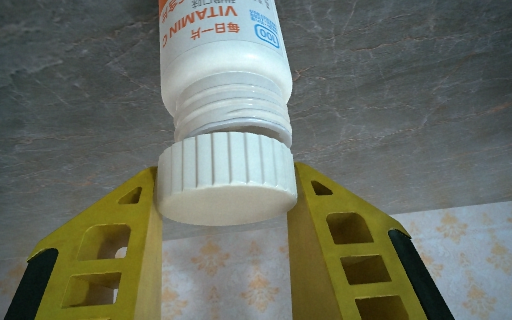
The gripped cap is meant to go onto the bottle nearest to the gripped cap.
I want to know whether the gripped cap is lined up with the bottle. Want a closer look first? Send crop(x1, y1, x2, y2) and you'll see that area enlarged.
crop(110, 40, 380, 310)
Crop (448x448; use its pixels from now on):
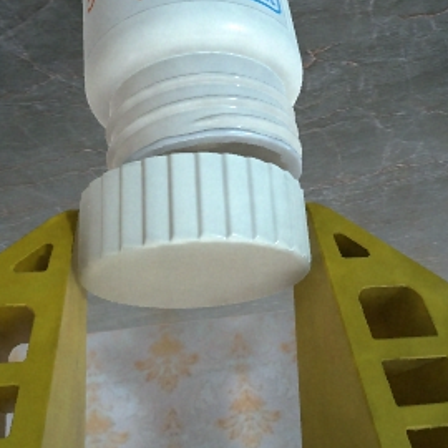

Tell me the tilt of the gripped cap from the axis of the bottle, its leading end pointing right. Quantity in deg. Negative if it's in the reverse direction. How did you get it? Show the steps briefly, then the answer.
Leading end at [193, 205]
10 mm back along its center line: [196, 255]
If it were straight, that would be at [199, 255]
The difference has a component of 3.3 px left
At about 5.48 px/mm, that's 3.3 / 5.48 = 0.6 mm
Its rear end leans asin(0.6 / 10) = 3° that way, so its leading end points right
=> +3

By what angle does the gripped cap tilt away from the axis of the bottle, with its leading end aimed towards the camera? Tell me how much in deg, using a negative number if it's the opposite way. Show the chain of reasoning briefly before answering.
Leading end at [193, 205]
10 mm back along its center line: [196, 255]
If it were straight, that would be at [199, 255]
The difference has a component of 0.1 px farther from the camera
At about 1.81 px/mm, that's 0.1 / 1.81 = 0.1 mm
Its rear end leans asin(0.1 / 10) = 1° that way, so its leading end points closer to the camera
=> +1

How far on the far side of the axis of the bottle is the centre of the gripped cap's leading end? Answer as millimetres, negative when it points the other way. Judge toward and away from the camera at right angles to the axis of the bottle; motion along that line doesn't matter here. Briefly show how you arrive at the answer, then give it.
Leading end at [193, 205], bottle at [208, 185]
Gap along the axis ≈ 2.5 mm
Pushed straight on, it lands at [192, 193]
Its miss has a component of 6.7 px farther from the camera
Scale that way ≈ 2.29 px/mm
Offset = 6.7 / 2.29 = 2.9 mm
=> +2.9

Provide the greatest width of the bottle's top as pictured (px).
192 px

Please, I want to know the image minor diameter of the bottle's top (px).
86 px

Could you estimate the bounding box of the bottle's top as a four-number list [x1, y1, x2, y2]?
[111, 134, 303, 223]

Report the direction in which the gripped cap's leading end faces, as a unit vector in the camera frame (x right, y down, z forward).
[-0.08, -0.91, 0.41]

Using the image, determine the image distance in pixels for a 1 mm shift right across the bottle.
5.3

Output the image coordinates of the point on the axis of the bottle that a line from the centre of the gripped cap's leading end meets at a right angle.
[210, 197]
